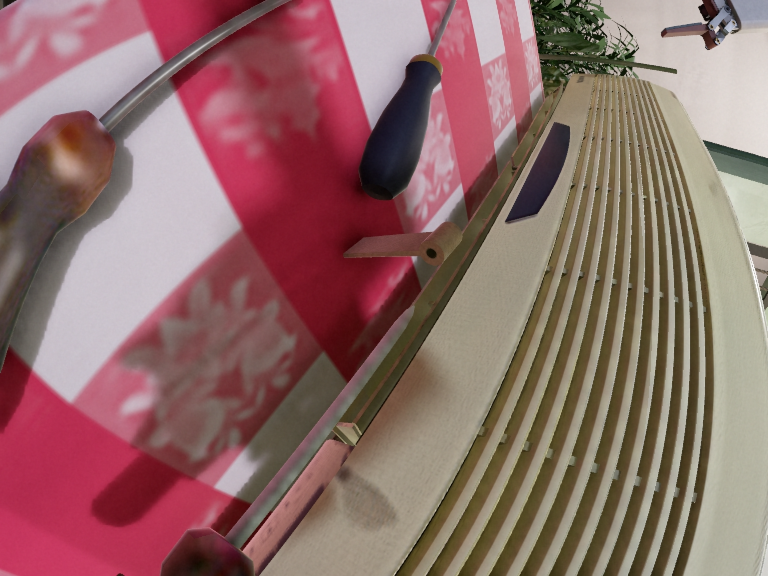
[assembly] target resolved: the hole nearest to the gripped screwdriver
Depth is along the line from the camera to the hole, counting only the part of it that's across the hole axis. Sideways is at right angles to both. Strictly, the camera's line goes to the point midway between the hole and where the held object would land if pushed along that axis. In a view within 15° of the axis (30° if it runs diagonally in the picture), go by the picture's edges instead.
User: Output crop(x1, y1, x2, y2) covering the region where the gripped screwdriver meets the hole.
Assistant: crop(350, 200, 510, 360)
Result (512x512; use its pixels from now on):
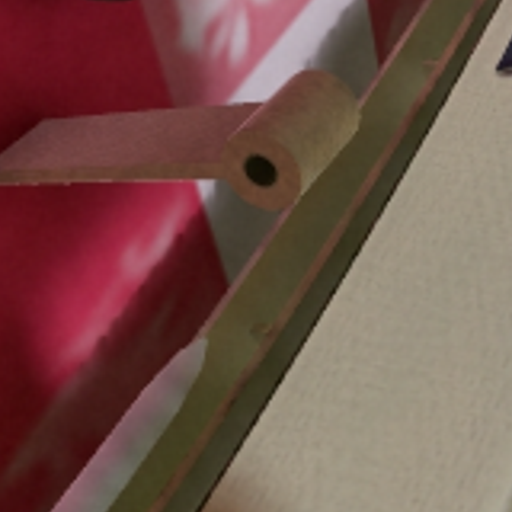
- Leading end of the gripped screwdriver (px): [205, 339]
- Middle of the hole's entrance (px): [260, 171]
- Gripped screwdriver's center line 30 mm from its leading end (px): [85, 503]
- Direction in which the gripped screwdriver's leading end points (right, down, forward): [0.47, -0.53, 0.70]
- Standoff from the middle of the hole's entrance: 28 mm
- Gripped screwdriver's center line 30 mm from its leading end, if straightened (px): [61, 505]
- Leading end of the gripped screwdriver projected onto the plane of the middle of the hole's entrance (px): [306, 219]

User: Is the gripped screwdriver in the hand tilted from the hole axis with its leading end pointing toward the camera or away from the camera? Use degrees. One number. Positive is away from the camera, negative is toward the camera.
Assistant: 6.5

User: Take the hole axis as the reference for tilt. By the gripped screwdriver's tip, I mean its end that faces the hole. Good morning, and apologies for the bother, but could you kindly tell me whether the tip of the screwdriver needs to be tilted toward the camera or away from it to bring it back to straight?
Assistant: Toward

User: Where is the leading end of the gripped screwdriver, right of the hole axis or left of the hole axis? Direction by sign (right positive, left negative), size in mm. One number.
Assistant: 9

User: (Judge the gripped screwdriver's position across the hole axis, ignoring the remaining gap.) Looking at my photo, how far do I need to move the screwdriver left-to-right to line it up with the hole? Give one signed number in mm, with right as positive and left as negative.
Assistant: -9 mm
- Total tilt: 7.2 degrees
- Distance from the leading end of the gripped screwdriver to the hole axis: 9 mm
